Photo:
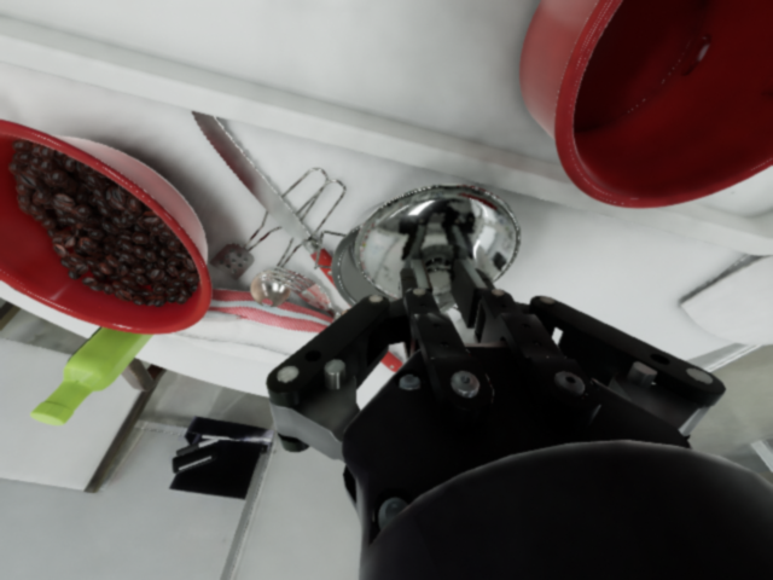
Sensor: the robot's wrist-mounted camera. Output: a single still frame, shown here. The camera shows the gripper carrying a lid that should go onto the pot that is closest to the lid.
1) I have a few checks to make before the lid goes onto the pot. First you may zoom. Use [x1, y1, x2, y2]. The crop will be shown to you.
[220, 10, 680, 470]
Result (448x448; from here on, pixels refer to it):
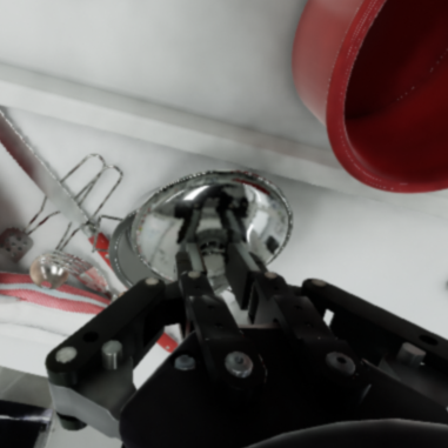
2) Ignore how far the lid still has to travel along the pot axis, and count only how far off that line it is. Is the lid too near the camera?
Yes
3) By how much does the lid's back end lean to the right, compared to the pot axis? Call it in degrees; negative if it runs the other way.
3
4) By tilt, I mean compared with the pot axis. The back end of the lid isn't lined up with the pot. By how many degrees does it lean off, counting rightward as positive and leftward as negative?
+3°
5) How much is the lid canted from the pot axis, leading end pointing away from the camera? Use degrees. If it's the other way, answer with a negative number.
-9
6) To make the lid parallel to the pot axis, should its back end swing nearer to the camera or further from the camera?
nearer
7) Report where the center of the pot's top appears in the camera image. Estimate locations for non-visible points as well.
[176, 261]
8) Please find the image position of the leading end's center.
[209, 238]
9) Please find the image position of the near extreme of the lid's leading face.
[214, 167]
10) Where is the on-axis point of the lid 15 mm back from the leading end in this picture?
[212, 256]
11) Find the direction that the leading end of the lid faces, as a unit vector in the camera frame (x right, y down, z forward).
[0.00, -0.79, 0.62]
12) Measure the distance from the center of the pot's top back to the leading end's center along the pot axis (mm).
17.5 mm
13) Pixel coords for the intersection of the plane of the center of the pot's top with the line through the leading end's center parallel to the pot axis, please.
[208, 222]
